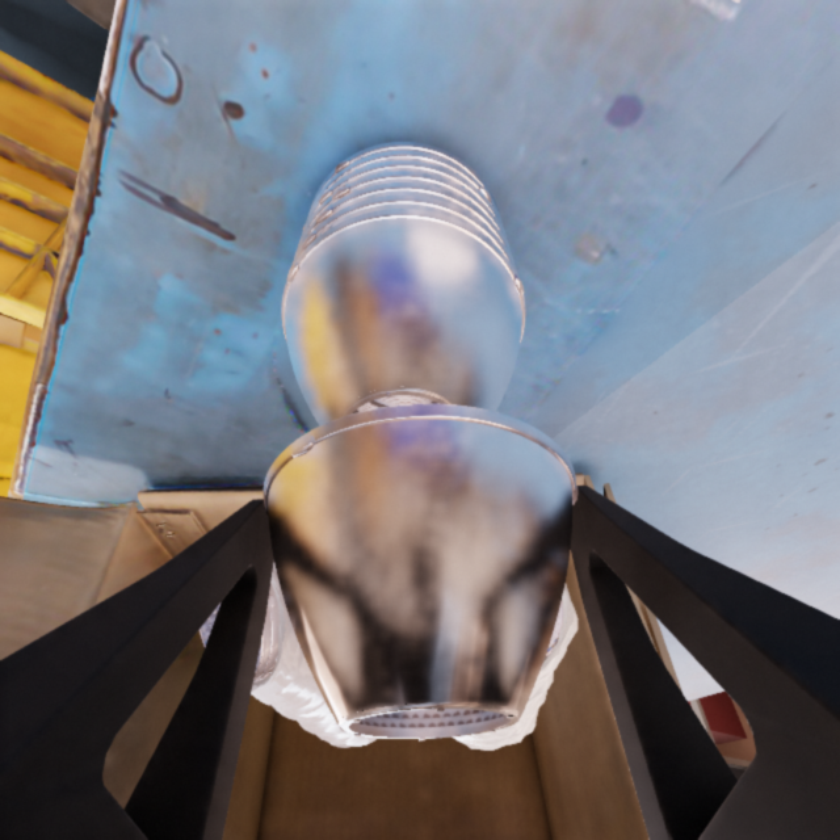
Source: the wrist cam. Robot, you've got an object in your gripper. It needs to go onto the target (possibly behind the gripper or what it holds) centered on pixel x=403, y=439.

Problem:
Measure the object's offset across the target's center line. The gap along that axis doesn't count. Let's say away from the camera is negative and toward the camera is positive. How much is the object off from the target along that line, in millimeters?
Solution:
-10.7 mm
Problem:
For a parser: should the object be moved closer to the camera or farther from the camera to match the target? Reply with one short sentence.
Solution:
It should be moved closer to the camera.
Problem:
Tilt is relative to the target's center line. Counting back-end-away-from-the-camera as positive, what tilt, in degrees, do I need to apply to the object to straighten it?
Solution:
-4 degrees
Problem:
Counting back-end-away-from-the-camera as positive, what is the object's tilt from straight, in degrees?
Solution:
4 degrees
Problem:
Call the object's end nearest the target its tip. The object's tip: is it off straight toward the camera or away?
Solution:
Toward, by 4°.
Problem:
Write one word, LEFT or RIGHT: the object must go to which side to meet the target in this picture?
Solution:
LEFT
